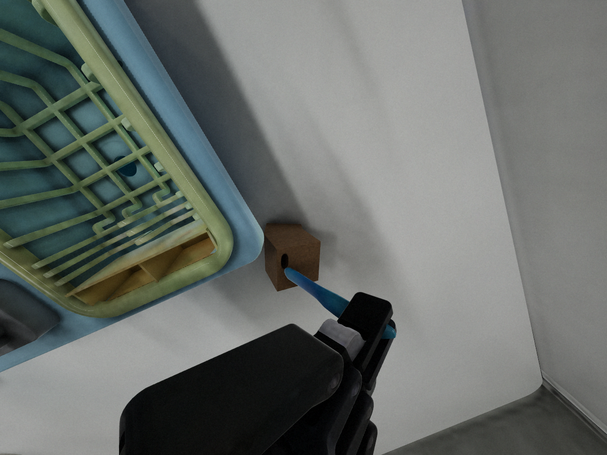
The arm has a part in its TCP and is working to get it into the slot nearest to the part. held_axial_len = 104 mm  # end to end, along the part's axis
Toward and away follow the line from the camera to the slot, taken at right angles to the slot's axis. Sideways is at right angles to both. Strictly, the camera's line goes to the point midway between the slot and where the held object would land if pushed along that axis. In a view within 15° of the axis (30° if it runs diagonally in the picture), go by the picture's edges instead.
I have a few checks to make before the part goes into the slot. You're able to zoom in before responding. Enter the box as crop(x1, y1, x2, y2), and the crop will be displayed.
crop(220, 210, 320, 310)
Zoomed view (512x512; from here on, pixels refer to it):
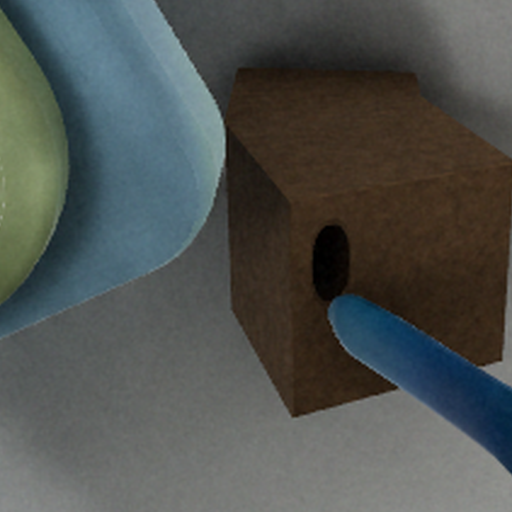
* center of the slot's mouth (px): (331, 263)
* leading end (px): (332, 311)
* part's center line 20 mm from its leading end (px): (396, 353)
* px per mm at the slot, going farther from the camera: 4.4
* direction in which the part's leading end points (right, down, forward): [-0.61, -0.17, 0.78]
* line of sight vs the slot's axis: 35°
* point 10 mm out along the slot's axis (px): (351, 288)
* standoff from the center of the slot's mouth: 7.0 mm
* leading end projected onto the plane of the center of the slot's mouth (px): (319, 293)
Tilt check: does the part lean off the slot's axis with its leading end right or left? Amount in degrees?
13° left
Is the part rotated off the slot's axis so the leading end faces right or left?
left
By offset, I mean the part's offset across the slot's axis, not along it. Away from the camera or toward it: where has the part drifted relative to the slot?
Away from it
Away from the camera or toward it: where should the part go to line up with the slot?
Toward it
